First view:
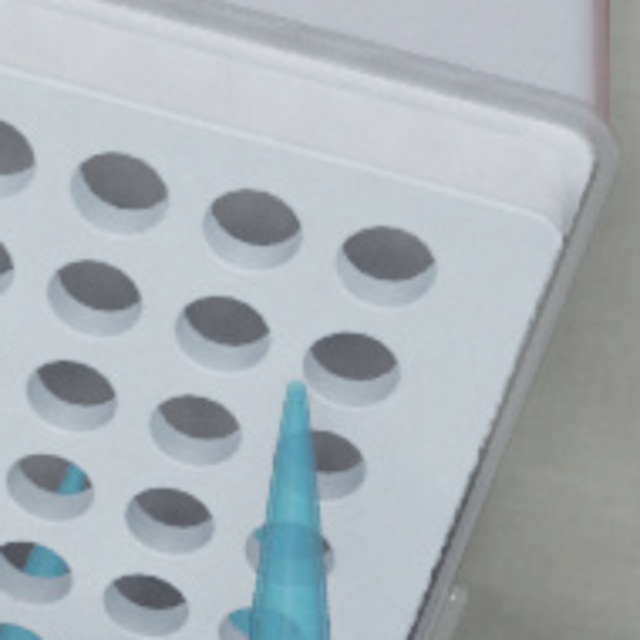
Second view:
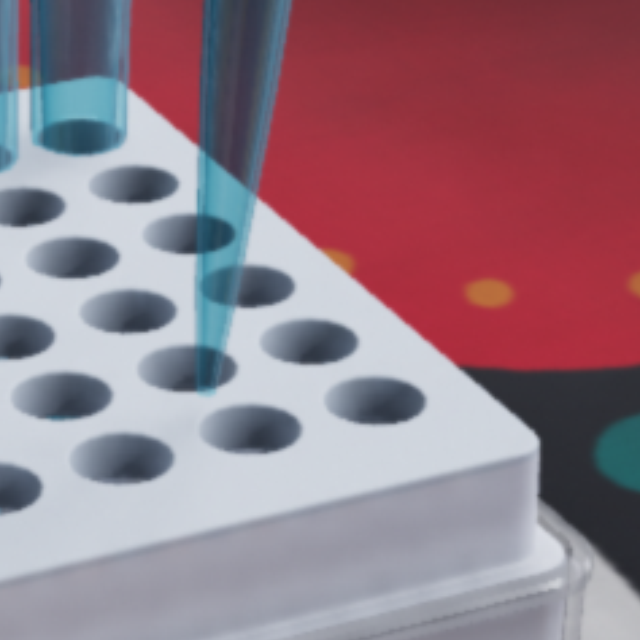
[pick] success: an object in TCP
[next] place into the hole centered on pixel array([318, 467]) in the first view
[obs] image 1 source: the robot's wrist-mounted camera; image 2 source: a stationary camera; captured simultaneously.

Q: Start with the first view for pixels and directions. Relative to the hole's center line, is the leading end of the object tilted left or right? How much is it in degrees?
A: 6° left

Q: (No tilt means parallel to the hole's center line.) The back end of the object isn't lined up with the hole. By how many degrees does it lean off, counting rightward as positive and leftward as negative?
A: +6°

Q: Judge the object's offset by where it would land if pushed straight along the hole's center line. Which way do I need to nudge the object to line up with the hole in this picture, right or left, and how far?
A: Right, 3.0 mm

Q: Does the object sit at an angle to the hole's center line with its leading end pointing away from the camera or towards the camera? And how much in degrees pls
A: 1° away

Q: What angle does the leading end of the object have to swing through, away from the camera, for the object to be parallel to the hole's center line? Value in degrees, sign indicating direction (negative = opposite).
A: -1

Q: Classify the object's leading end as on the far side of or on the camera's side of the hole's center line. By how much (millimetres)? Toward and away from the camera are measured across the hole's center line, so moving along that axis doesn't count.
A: 9.2 mm to the camera's side

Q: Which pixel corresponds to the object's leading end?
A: (296,387)

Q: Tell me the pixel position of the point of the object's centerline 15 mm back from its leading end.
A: (293,513)

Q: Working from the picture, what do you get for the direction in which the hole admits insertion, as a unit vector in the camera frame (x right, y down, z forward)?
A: [0.18, -0.57, 0.80]

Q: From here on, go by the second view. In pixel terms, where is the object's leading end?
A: (206,391)

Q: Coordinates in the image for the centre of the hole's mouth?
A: (120,457)

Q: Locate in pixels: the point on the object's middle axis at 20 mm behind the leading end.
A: (230,157)

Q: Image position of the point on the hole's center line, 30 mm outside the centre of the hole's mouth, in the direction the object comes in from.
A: (121,78)

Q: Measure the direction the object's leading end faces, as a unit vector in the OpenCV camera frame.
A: [-0.07, 0.83, 0.55]

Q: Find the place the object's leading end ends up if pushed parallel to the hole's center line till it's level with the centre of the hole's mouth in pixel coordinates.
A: (205,410)

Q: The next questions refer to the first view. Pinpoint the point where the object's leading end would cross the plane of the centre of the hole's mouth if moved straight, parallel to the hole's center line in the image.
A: (299,374)

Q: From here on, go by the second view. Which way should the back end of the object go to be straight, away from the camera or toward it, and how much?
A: Away from the camera, 5 degrees.

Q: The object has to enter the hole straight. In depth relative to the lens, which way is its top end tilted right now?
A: Toward the lens

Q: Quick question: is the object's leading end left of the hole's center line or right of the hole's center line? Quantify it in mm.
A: 6.3 mm right

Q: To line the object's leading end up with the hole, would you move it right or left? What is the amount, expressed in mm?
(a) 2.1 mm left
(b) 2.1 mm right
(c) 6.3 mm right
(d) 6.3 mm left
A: d
